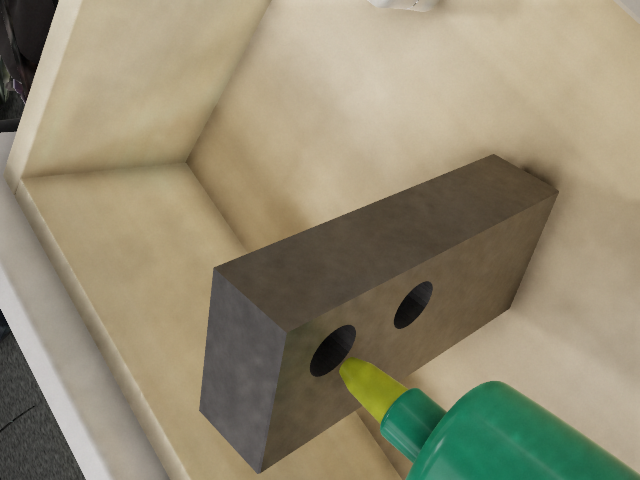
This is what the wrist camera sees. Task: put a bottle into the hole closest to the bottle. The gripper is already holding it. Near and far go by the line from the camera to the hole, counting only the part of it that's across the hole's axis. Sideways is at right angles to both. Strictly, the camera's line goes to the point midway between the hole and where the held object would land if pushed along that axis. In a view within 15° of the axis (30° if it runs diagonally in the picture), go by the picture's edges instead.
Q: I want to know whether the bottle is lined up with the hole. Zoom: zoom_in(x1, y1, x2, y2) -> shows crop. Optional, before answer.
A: zoom_in(300, 240, 540, 480)
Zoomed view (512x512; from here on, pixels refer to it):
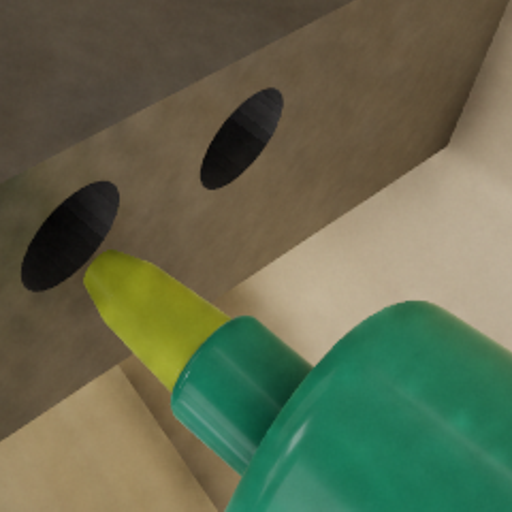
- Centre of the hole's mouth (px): (71, 236)
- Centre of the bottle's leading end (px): (98, 266)
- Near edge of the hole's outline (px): (48, 216)
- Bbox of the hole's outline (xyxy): [21, 180, 119, 291]
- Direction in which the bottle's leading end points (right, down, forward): [-0.69, -0.53, 0.49]
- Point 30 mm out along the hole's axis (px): (276, 415)
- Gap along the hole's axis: 2.5 mm
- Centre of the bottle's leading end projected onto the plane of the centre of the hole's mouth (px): (82, 252)

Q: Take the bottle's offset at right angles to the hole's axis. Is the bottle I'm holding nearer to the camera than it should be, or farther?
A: It's farther than it should be.

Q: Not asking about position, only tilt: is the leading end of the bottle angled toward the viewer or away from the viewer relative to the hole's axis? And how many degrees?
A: Toward, 3°

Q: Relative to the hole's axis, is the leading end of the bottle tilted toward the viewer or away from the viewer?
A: Toward
